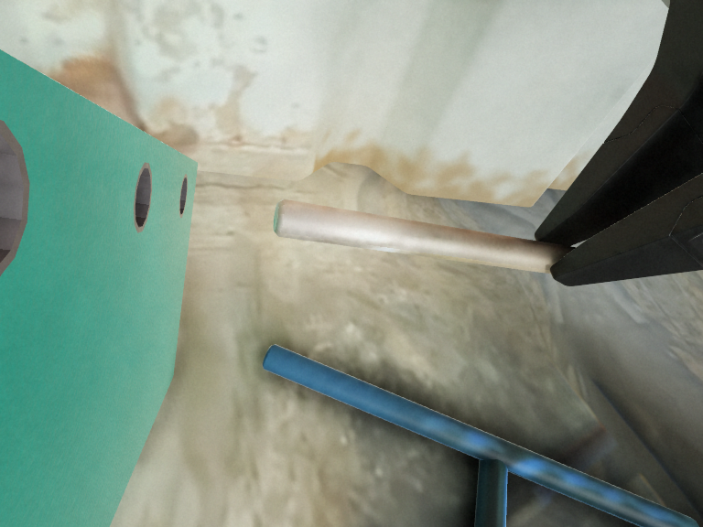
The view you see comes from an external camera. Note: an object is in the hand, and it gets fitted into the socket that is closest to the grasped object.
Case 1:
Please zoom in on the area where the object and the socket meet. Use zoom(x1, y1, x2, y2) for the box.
zoom(80, 0, 500, 420)
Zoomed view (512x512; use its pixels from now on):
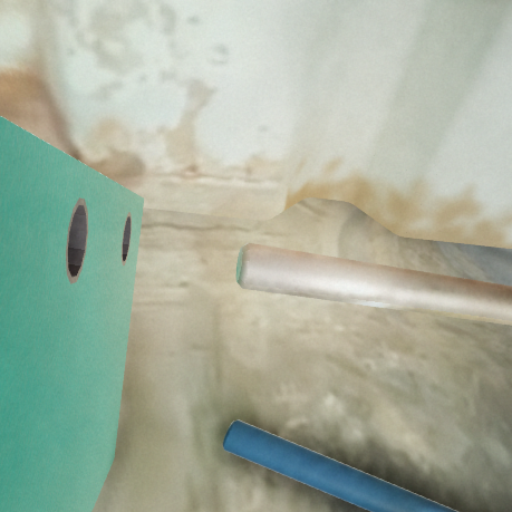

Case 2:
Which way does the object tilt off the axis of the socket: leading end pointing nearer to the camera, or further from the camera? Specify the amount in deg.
4° nearer

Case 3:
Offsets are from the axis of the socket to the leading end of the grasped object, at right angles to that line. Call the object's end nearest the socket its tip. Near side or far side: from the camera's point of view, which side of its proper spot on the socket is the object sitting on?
Far side
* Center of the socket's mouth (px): (77, 241)
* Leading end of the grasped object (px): (239, 264)
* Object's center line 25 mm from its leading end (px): (348, 281)
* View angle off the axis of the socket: 78°
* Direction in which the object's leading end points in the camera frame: [-0.94, -0.12, -0.32]

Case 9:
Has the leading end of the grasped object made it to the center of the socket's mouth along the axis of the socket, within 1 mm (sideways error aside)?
No
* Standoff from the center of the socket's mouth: 30.3 mm
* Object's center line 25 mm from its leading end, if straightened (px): (350, 281)
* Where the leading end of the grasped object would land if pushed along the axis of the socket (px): (86, 241)
